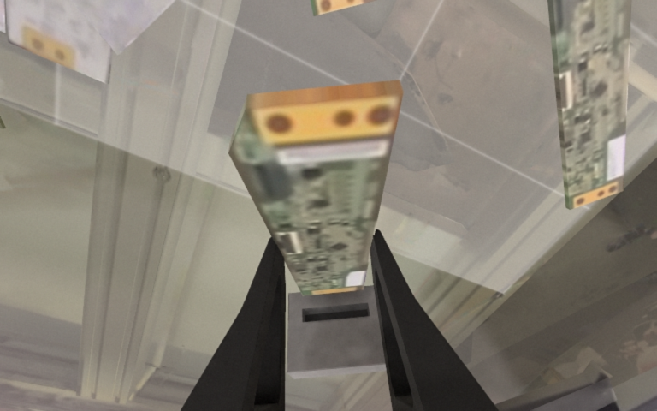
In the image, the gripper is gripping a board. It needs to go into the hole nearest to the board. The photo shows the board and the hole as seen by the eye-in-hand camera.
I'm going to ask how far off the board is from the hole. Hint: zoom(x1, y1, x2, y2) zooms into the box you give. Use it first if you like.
zoom(200, 50, 490, 340)
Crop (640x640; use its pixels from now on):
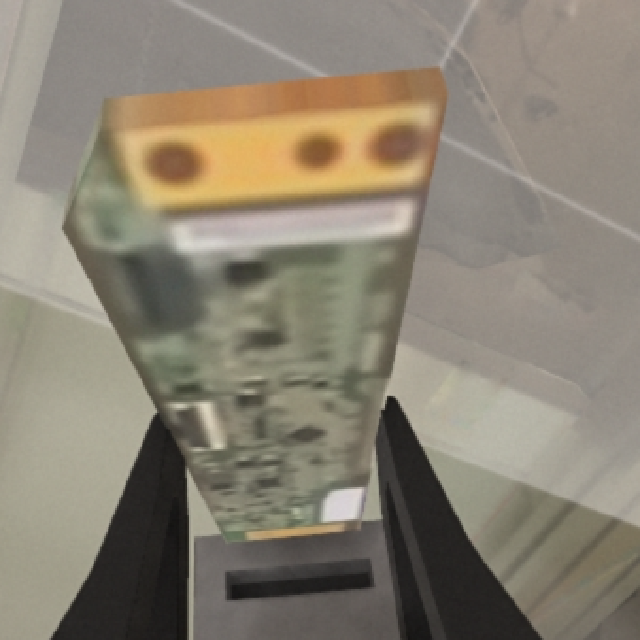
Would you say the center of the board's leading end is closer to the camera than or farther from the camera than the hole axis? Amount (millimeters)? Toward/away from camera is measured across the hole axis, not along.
farther, 10.8 mm
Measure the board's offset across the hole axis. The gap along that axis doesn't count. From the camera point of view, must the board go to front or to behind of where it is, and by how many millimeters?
To front, 10.8 mm
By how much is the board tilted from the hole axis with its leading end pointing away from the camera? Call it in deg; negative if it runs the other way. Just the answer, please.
8
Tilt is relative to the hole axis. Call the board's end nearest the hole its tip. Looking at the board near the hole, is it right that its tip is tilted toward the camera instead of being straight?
No
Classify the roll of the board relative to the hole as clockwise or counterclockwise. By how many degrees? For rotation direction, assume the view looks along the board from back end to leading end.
0°
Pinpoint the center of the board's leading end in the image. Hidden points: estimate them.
x=292, y=530
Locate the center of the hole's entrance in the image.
x=298, y=579
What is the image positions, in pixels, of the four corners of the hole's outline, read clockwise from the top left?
x=225, y=571, x=370, y=558, x=374, y=587, x=225, y=601
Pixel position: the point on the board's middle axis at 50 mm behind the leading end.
x=284, y=479
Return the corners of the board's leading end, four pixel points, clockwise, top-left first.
x=225, y=530, x=357, y=518, x=359, y=530, x=225, y=542
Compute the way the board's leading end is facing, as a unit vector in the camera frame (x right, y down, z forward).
[0.05, 0.50, 0.86]
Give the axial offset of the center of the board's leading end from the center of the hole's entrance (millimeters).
13.4 mm
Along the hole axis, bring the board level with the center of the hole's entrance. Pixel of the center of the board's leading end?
x=294, y=545
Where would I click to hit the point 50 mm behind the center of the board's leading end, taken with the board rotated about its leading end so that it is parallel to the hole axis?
x=280, y=453
